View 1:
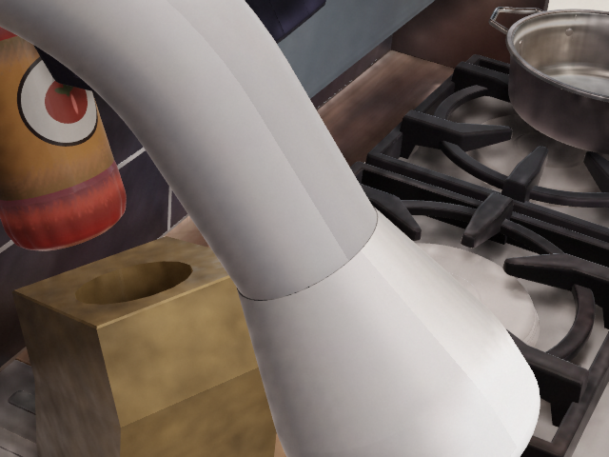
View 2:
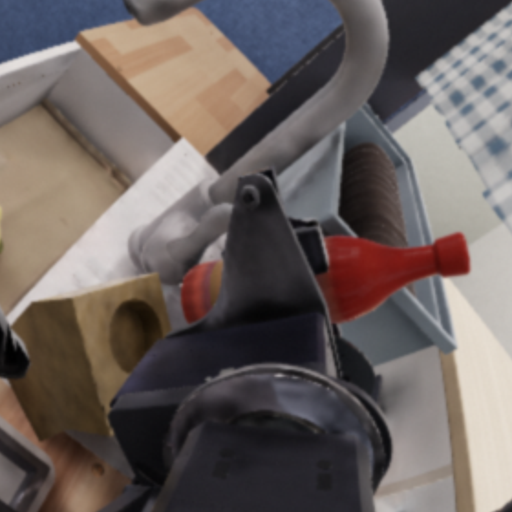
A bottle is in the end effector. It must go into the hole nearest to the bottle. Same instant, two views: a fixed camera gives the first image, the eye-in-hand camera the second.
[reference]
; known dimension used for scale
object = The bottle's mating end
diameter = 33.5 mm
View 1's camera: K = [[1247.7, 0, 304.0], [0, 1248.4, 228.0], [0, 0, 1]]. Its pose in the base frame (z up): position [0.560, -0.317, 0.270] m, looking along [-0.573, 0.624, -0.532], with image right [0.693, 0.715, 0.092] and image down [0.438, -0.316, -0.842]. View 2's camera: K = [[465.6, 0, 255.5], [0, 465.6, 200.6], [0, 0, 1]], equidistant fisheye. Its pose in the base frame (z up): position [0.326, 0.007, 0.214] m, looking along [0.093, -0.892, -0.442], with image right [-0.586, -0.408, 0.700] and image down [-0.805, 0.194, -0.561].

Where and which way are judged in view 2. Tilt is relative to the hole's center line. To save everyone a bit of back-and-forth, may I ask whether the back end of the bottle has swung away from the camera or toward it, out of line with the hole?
Away
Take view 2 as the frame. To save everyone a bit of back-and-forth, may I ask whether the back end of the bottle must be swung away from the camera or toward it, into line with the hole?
Toward
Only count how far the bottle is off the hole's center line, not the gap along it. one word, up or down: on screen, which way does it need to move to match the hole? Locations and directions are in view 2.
down
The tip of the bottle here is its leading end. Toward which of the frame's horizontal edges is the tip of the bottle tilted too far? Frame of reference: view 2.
Toward the bottom edge
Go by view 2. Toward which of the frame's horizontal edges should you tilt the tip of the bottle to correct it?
Toward the top edge
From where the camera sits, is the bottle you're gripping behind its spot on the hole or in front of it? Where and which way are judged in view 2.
Behind
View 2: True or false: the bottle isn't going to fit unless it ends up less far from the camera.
True
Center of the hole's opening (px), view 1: (133,281)
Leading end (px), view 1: (73,232)
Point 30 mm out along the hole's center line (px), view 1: (110,182)
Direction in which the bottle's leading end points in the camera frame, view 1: [0.24, 0.91, 0.32]
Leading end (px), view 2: (196,303)
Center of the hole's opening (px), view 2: (137,337)
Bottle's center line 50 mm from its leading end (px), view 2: (304,285)
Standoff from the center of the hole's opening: 0.0221 m
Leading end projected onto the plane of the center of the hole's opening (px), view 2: (158,307)
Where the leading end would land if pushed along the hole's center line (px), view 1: (91,308)
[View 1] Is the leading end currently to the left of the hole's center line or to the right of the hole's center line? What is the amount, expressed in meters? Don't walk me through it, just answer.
Left, 0.0132 m
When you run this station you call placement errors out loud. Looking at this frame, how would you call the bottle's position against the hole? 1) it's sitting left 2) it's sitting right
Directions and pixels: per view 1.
1
